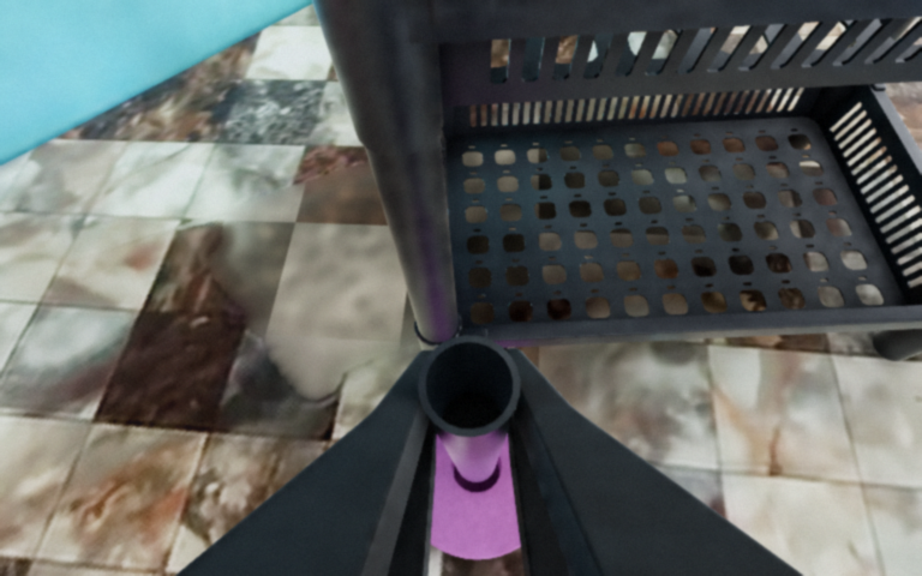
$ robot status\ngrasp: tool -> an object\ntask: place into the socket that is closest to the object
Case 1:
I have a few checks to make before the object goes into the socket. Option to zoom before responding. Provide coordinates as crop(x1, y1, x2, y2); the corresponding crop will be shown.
crop(410, 410, 540, 540)
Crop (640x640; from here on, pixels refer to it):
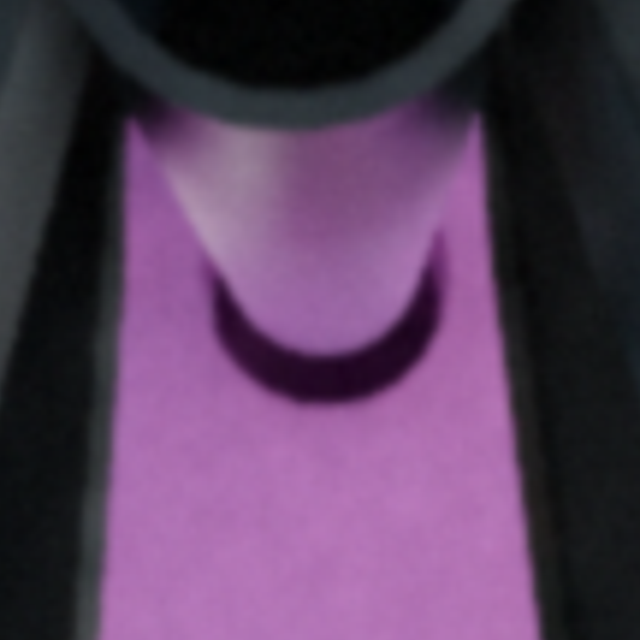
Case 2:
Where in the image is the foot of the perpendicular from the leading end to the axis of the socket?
(324,267)
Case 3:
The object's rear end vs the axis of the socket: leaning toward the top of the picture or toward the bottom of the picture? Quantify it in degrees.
2 degrees down
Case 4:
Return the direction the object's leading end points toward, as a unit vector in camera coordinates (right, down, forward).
[0.04, 0.41, 0.91]
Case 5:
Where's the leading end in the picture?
(322,248)
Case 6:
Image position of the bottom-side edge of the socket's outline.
(326,406)
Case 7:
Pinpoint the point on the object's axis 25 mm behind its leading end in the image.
(320,219)
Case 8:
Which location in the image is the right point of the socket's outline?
(449,271)
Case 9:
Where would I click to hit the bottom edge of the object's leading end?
(324,355)
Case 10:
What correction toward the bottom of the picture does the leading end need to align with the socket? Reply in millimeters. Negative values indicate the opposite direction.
2
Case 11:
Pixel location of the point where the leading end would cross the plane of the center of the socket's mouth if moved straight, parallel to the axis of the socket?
(323,253)
